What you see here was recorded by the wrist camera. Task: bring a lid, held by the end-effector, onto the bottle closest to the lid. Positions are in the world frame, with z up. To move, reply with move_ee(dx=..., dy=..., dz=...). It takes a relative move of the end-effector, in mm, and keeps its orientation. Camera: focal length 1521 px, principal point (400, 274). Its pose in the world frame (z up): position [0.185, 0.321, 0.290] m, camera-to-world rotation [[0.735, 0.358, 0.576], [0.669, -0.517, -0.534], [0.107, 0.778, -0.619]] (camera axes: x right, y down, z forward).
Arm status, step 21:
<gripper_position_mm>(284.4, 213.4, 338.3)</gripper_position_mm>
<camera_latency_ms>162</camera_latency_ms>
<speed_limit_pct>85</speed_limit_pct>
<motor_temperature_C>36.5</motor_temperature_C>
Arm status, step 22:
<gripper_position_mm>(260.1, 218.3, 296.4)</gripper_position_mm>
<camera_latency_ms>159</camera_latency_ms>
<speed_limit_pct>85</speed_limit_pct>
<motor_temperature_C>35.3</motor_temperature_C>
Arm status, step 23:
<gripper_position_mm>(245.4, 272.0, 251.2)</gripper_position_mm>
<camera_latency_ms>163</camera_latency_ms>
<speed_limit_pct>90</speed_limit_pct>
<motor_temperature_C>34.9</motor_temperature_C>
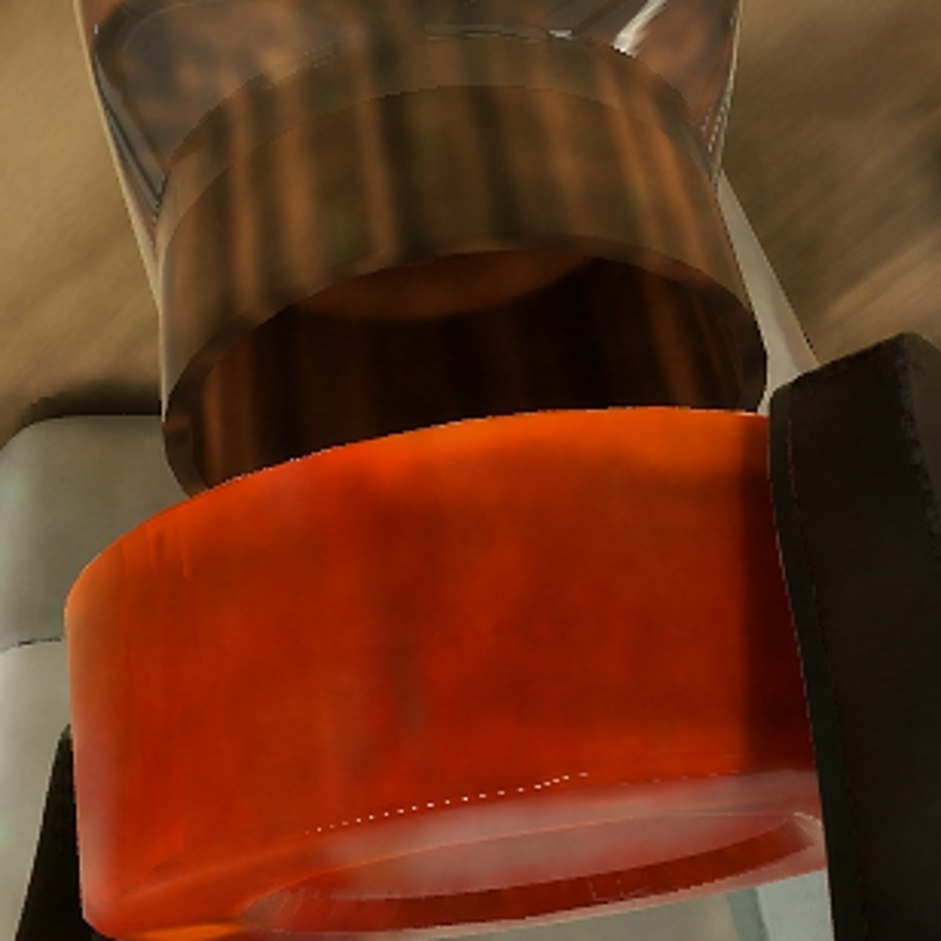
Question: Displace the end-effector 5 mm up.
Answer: move_ee(dx=0.0, dy=0.0, dz=5.0)

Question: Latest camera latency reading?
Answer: 163 ms

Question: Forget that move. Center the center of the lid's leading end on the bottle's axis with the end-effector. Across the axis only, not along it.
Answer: move_ee(dx=4.0, dy=-3.2, dz=0.0)
